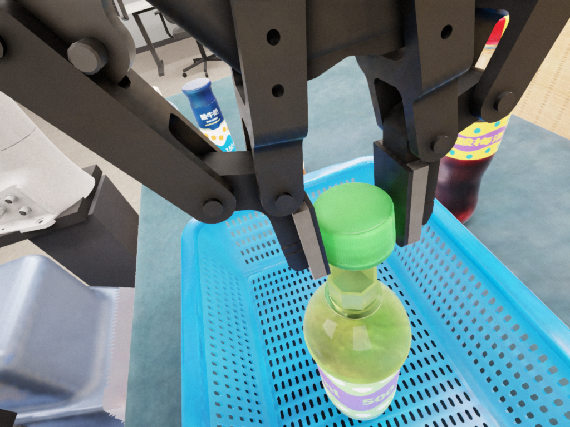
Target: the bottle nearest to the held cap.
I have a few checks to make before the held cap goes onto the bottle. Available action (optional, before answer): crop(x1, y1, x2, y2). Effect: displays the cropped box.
crop(230, 140, 430, 340)
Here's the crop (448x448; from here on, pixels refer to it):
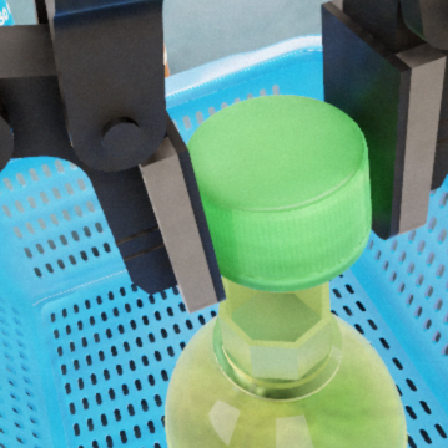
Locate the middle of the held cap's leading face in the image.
(279, 222)
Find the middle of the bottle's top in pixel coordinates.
(273, 298)
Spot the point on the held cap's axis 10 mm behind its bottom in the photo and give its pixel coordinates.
(274, 183)
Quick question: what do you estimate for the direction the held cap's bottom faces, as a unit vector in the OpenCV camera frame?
[0.23, 0.72, 0.65]
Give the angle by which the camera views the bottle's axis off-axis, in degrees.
32
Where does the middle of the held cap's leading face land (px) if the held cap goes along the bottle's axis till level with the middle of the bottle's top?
(283, 315)
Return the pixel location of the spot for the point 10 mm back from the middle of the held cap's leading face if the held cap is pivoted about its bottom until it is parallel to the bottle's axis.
(277, 185)
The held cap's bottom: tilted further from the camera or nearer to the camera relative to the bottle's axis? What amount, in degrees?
3° nearer
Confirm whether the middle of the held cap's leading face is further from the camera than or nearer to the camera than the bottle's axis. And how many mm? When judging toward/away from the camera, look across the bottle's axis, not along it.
4.2 mm nearer
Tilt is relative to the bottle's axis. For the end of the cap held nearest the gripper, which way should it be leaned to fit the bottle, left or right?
right
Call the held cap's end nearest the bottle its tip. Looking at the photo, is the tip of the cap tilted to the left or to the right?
To the right.
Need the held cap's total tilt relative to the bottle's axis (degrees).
4
